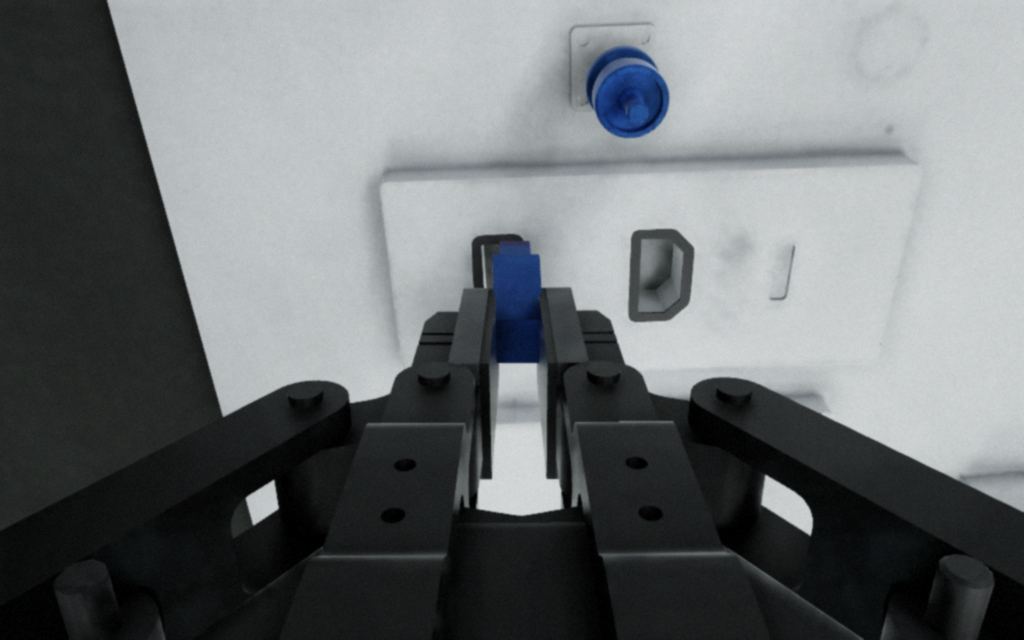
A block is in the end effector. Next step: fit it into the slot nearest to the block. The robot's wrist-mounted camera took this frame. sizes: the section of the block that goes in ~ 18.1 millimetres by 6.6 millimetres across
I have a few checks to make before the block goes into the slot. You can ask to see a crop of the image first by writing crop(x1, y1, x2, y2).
crop(430, 180, 640, 390)
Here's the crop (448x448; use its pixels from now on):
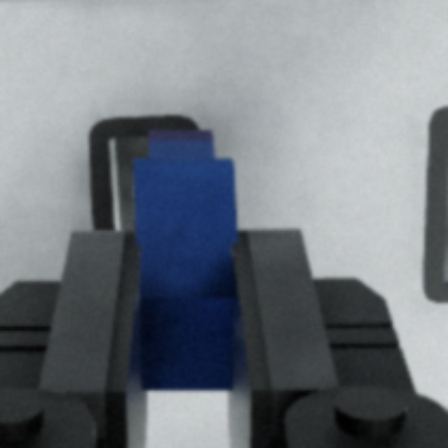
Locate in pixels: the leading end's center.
(180,208)
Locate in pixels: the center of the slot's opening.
(148,219)
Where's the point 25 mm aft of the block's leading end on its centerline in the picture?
(187,333)
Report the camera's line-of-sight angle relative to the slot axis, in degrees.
27°
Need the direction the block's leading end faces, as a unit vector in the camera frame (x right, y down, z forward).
[-0.02, -0.50, 0.87]
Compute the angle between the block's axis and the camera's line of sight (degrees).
27°
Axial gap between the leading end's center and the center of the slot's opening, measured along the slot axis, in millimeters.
5.5 mm
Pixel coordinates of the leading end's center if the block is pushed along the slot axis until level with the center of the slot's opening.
(179,185)
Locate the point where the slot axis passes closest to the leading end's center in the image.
(148,243)
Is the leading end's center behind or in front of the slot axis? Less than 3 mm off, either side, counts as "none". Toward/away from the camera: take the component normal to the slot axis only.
In front
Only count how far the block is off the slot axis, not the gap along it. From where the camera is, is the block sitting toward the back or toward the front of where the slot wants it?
front
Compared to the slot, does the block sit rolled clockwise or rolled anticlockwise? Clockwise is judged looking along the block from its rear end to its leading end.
Clockwise
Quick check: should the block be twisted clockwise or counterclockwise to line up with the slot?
counterclockwise
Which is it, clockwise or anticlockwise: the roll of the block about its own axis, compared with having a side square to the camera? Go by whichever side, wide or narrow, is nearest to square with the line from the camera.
Clockwise
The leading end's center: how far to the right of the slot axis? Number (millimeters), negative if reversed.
3.4
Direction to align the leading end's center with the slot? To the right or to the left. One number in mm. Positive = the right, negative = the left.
-3.4
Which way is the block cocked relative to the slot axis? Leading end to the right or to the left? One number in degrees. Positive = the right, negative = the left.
-1
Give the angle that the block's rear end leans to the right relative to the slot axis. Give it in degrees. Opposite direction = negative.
1
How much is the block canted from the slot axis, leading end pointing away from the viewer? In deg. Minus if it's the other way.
0
